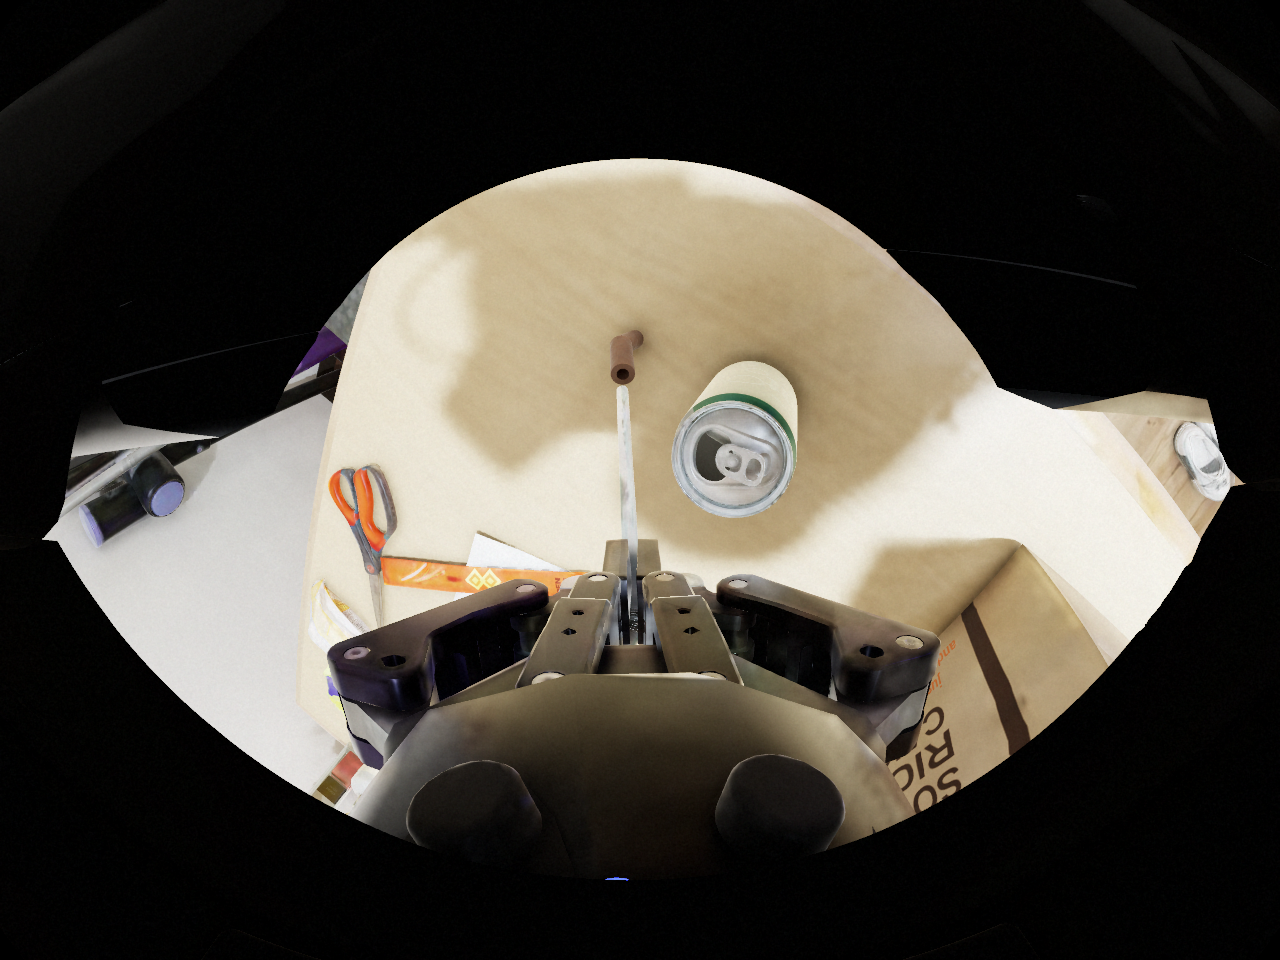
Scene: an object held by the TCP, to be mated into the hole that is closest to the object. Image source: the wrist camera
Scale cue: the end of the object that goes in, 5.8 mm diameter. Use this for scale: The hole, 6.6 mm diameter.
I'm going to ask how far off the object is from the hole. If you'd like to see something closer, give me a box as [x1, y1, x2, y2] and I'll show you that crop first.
[580, 330, 680, 430]
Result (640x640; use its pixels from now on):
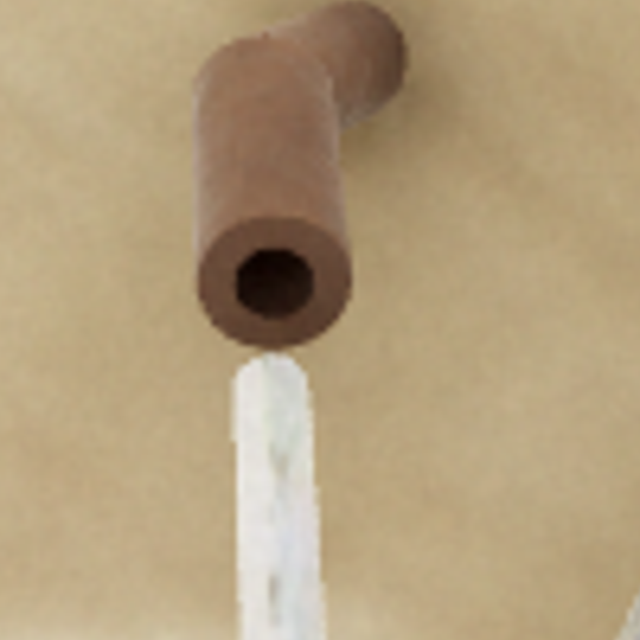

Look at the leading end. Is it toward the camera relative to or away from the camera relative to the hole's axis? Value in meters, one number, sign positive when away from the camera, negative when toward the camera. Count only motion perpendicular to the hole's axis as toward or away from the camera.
0.0021

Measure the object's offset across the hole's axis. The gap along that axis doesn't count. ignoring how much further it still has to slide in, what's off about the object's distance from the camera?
it's too far
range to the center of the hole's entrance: 28.5 cm
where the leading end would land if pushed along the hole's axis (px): (266, 305)
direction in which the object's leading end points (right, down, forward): [-0.05, -0.64, 0.77]
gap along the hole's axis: 0.0136 m
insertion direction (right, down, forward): [-0.06, -0.64, 0.77]
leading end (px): (271, 387)
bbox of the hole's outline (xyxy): [233, 247, 314, 318]
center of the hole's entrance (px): (274, 283)
